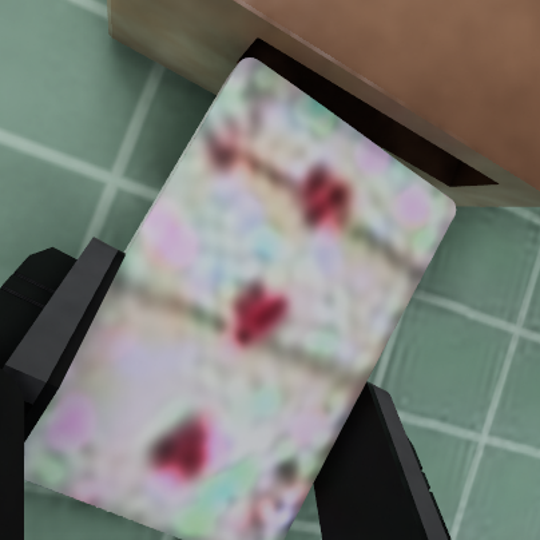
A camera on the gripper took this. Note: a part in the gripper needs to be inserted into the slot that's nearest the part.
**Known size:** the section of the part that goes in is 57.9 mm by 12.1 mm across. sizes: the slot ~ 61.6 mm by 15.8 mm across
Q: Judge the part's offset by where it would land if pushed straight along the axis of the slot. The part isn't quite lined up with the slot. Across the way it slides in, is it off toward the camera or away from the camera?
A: away
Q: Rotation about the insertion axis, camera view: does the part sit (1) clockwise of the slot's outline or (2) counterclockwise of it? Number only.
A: 2
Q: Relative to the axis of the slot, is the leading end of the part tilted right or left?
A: Right
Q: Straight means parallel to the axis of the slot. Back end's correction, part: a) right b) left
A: a
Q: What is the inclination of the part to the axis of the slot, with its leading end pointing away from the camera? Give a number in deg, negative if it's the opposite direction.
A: 0
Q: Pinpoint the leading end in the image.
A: (348, 135)
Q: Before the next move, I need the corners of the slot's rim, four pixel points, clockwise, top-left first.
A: (257, 37), (500, 184), (450, 187), (235, 62)
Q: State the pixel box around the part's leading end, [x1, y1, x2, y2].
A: [235, 51, 459, 200]
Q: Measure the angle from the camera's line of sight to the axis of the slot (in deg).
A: 69°
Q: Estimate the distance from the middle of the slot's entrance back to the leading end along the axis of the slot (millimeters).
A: 3.5 mm
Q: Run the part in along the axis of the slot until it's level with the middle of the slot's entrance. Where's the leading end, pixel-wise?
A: (354, 121)
